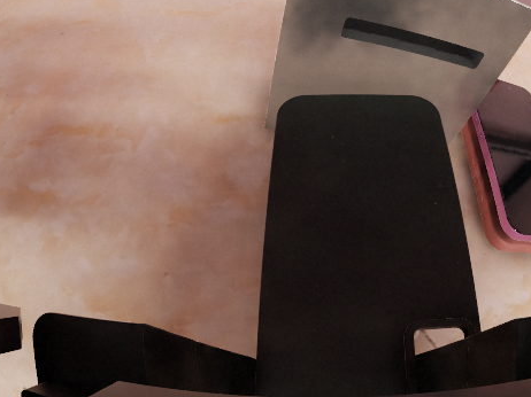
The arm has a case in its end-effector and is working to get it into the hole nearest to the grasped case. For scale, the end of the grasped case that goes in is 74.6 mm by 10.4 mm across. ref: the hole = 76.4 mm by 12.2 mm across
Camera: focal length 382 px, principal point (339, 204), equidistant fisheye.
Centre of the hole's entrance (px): (416, 43)
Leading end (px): (357, 100)
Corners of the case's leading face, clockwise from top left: (293, 93), (422, 94), (418, 109), (295, 109)
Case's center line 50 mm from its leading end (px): (363, 187)
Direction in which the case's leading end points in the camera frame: [-0.01, -0.86, 0.51]
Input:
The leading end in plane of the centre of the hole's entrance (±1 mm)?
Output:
No
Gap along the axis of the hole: 26.6 mm
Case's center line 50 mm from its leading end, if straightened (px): (364, 188)
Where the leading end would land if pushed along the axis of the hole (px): (355, 66)
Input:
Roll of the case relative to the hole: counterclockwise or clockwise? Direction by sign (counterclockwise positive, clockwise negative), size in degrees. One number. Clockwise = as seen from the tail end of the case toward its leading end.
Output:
14
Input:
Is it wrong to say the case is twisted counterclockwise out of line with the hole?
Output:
No
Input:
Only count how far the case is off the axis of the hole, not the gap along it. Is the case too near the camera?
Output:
No
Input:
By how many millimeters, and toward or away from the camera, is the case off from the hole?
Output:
8.4 mm away from the camera.
